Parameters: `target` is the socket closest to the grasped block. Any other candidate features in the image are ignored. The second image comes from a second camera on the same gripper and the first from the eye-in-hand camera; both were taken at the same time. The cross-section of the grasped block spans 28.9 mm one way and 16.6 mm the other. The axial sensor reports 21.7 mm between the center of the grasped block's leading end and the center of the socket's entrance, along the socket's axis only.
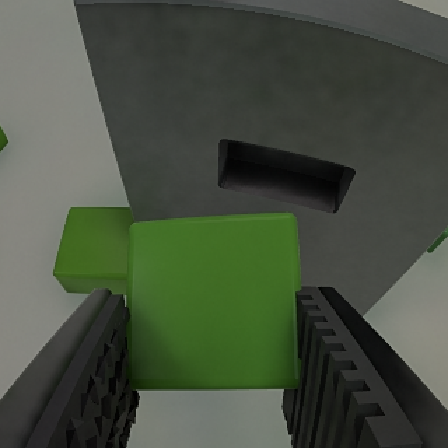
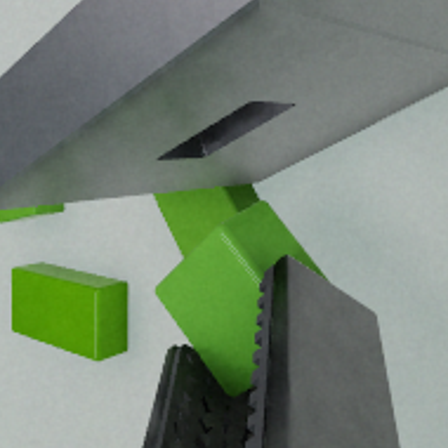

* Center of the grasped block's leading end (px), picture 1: (215, 231)
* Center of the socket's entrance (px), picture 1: (282, 177)
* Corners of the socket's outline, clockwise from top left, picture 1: (219, 137), (357, 169), (336, 214), (217, 187)
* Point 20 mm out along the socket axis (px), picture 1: (267, 251)
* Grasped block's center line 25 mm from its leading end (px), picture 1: (217, 367)
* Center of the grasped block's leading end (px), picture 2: (206, 244)
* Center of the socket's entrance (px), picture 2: (224, 132)
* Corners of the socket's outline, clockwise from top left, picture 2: (153, 160), (250, 100), (298, 103), (204, 157)
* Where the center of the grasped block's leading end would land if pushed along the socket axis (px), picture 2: (175, 152)
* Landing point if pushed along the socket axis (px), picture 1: (239, 150)
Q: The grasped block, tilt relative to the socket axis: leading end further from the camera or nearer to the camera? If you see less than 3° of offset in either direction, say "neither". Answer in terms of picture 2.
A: neither
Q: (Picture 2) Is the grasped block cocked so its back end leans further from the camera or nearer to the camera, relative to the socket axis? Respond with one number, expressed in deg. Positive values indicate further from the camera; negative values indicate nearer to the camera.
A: 0
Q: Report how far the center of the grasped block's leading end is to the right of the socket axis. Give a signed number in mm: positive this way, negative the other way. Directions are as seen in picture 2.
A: -11.8
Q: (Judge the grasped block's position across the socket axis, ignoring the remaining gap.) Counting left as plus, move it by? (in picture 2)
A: -11.8 mm
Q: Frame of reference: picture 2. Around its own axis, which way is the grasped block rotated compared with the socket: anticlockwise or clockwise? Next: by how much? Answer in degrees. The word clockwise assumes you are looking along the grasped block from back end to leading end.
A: Anticlockwise, 7°
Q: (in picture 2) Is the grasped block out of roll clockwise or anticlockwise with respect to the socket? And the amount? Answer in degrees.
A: Anticlockwise, 7°
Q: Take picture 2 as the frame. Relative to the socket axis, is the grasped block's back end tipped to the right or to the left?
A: Right
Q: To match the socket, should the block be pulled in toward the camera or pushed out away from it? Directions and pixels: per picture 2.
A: Pulled in
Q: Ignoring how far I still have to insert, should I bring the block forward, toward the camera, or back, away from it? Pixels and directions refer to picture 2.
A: I should bring it forward.
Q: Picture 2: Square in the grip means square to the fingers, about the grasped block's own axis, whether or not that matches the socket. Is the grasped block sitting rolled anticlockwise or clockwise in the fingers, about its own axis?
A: Anticlockwise
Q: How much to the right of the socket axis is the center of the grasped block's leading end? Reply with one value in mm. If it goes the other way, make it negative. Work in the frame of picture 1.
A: -10.6
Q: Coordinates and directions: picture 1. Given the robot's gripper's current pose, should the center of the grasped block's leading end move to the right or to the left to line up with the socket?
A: Right
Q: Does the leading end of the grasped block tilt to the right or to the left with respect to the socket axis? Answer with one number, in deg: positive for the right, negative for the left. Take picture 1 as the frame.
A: -15
